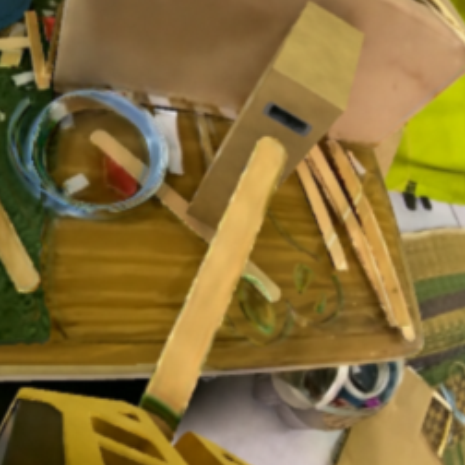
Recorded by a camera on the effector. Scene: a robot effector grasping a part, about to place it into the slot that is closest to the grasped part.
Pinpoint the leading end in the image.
(276, 140)
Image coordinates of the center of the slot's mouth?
(287, 119)
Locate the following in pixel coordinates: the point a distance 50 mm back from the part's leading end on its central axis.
(210, 295)
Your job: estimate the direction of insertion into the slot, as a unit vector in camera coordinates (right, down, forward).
[0.35, -0.84, 0.41]
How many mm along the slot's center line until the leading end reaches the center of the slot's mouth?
16 mm
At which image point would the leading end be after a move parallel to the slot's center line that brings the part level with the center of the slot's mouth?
(290, 108)
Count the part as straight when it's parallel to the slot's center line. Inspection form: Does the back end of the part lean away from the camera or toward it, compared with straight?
The back end leans 6° away from the camera.
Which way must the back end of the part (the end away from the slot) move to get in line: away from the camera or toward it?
Toward it
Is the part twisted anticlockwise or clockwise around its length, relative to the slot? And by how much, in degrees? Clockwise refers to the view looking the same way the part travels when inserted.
clockwise, 9°
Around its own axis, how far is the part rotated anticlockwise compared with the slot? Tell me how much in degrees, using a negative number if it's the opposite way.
-9
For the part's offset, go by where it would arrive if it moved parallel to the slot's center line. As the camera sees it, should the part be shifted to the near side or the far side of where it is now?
the far side
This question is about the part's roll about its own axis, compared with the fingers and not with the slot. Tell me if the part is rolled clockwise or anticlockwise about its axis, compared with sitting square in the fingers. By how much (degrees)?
anticlockwise, 2°
